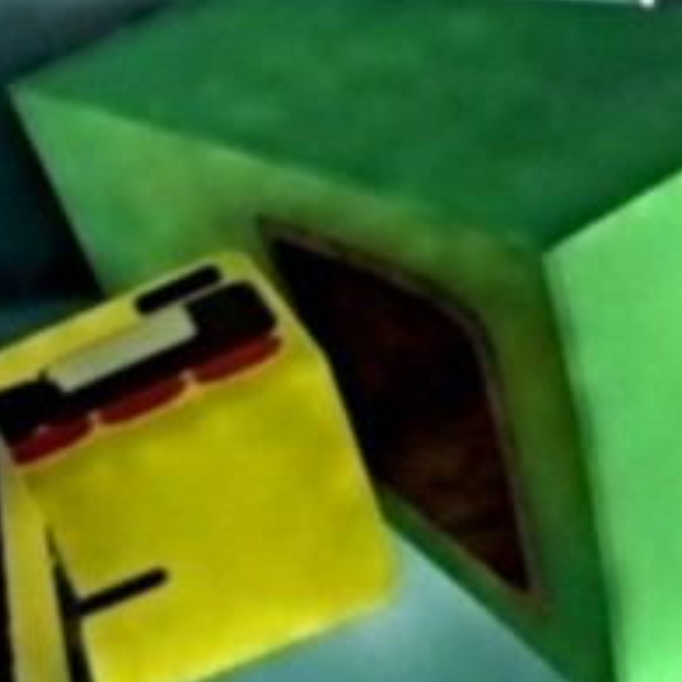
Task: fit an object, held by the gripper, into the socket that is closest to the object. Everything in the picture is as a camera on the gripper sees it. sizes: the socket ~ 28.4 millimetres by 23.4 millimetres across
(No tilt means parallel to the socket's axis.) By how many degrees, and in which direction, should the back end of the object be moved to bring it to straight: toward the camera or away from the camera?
11°, toward the camera

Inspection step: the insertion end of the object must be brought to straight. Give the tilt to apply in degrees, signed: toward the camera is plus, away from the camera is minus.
-11°

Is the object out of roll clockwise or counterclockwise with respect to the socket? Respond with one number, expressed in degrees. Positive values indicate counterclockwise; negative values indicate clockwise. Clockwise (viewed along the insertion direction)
+2

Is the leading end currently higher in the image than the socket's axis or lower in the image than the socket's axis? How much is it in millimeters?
2.6 mm higher

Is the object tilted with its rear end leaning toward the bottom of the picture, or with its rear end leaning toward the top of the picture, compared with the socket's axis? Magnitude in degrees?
6 deg up

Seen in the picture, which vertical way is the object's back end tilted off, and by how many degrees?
Up, 6°
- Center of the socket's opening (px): (396, 401)
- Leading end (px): (322, 403)
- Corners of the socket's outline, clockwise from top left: (265, 226), (467, 319), (534, 606), (347, 456)
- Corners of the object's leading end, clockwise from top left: (239, 239), (327, 348), (411, 598), (318, 440)
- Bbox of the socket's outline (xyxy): [265, 226, 534, 606]
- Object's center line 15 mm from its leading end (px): (138, 483)
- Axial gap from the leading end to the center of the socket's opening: 5.2 mm
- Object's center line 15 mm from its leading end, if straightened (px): (147, 501)
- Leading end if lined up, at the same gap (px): (339, 434)
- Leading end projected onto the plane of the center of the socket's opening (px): (379, 370)
